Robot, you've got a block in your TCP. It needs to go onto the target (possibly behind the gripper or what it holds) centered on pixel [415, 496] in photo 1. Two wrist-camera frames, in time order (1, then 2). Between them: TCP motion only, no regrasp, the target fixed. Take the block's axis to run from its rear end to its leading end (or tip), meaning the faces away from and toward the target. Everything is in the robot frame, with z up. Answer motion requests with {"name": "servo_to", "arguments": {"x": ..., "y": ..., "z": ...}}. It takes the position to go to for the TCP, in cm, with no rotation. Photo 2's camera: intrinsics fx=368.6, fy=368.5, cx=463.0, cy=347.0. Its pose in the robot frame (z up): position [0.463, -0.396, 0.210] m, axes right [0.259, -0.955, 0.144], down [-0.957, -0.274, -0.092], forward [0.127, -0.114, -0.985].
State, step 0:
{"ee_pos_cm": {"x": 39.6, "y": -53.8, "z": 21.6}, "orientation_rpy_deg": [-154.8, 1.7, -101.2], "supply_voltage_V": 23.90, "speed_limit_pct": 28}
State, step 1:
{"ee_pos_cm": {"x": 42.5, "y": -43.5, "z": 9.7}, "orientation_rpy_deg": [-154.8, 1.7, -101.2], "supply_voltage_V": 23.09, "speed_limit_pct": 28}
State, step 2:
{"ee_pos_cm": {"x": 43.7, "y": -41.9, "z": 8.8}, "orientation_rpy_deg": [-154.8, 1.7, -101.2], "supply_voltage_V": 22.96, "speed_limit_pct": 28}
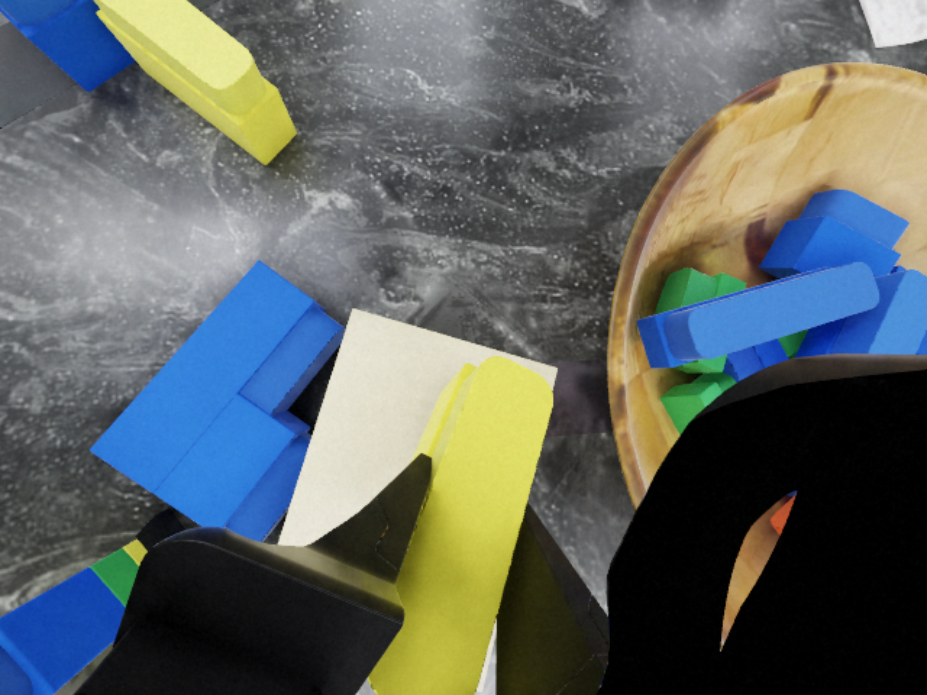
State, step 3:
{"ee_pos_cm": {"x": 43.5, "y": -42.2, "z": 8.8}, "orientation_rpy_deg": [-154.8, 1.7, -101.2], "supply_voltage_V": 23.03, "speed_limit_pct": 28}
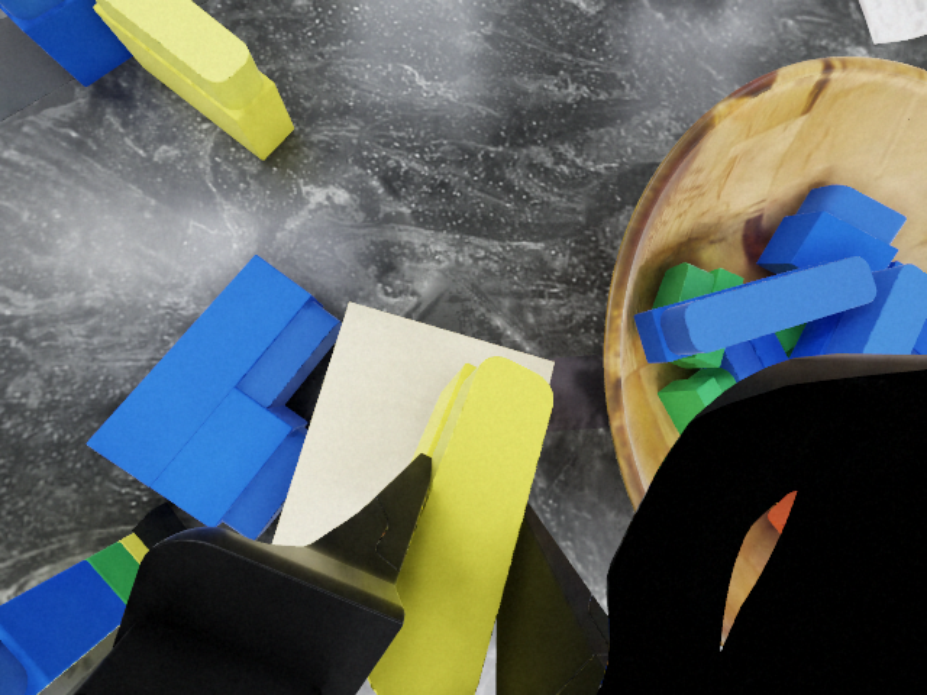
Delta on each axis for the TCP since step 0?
{"x": 3.9, "y": 11.6, "z": -12.8}
